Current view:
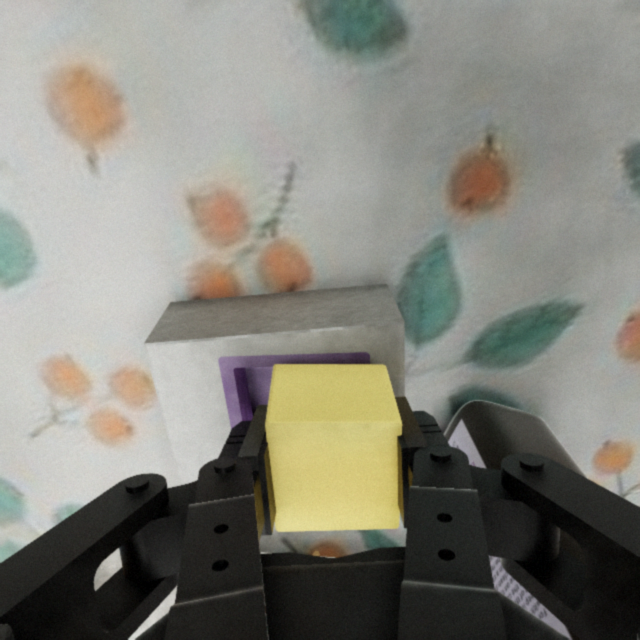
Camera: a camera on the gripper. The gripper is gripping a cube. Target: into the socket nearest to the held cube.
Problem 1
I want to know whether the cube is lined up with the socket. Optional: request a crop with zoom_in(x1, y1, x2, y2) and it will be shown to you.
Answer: zoom_in(210, 290, 540, 620)
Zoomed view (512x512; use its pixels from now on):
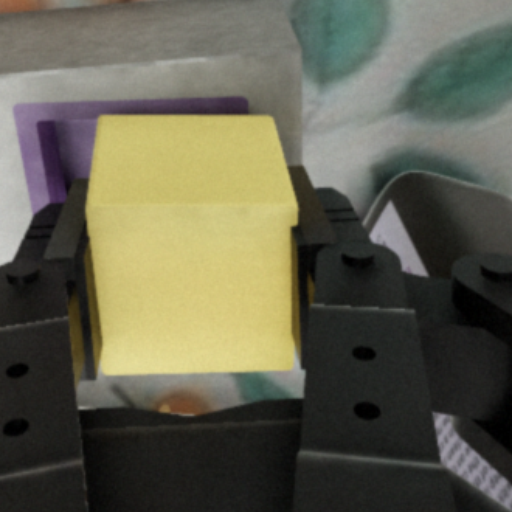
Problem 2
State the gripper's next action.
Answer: Tilt the cube's tail end 2° to the right and 4° further from the camera, pivoting on its leading end. Shift the cube 10.6 mm to the left and 3.4 mm further from the camera. Then push it straight in.
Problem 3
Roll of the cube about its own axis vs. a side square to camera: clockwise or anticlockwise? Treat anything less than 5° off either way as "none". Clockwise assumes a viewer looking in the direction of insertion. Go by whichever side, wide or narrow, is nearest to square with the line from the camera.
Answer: none
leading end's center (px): (190, 190)
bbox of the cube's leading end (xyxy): [97, 104, 275, 268]
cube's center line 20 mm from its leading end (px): (192, 246)
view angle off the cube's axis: 31°
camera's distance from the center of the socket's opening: 16.8 cm
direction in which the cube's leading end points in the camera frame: [0.00, -0.35, 0.94]
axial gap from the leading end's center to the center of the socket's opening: 3.3 mm
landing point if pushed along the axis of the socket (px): (189, 181)
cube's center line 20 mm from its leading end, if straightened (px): (196, 252)
